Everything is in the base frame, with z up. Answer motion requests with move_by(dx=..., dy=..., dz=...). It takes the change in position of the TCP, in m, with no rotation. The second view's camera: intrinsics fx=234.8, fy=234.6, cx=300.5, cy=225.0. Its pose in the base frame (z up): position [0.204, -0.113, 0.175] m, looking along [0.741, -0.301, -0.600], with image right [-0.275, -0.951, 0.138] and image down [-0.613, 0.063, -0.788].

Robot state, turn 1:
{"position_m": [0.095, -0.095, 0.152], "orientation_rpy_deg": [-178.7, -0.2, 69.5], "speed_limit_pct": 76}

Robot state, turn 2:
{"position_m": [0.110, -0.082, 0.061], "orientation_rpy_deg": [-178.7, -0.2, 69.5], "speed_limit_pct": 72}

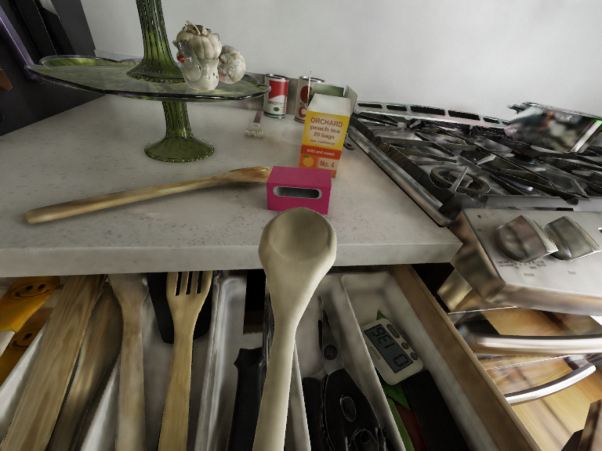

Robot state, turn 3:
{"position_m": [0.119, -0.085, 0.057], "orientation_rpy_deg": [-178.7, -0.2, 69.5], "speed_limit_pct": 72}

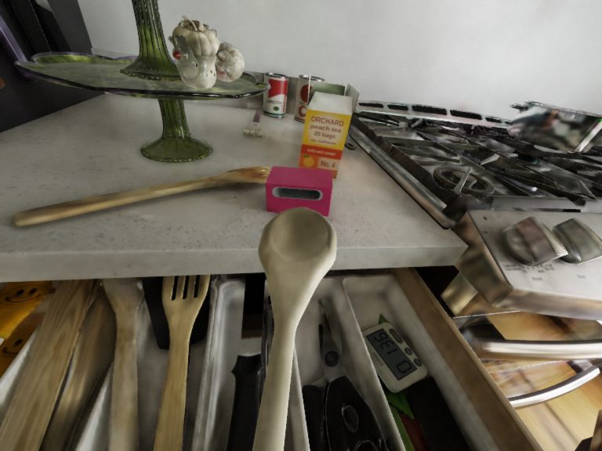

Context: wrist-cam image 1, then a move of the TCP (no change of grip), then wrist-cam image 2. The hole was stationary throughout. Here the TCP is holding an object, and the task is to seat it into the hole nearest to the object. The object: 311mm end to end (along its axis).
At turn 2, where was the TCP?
[0.110, -0.082, 0.061]
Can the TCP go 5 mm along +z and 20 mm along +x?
move_by(dx=0.020, dy=0.000, dz=0.005)
